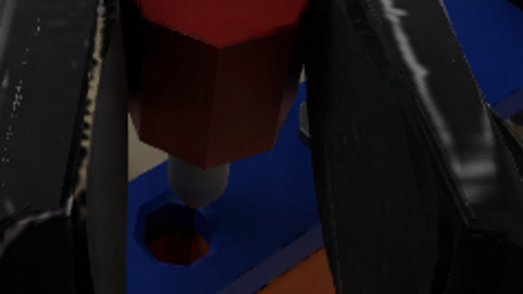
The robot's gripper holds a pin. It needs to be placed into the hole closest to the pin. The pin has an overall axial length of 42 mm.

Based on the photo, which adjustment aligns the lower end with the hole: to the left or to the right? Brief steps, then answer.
Lower end at (195, 192), hole at (177, 228)
Gap along the axis ≈ 4.6 mm
Pushed straight in, it lands at (193, 215)
Its miss has a component of 15.0 px to the right
Scale that way ≈ 8.33 px/mm
Offset = 15.0 / 8.33 = 1.8 mm
So: Left

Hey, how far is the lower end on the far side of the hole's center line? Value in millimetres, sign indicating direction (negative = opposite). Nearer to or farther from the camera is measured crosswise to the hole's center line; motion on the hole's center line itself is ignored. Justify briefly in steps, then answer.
Lower end at (195, 192), hole at (177, 228)
Gap along the axis ≈ 4.6 mm
Pushed straight in, it lands at (193, 215)
Its miss has a component of 14.8 px further from the camera
Scale that way ≈ 7.24 px/mm
Offset = 14.8 / 7.24 = 2.0 mm
So: 2.0

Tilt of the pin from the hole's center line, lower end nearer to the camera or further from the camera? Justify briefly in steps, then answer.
If it were straight, the pin would be seen about 36° from end-on
It's seen about 28° from end-on
Its tail end leans 36 - 28 = 8° nearer to the camera, so its lower end points further from the camera
So: Further

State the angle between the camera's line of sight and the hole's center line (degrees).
34°

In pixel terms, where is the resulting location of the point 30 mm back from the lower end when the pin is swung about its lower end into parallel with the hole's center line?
(211, 11)
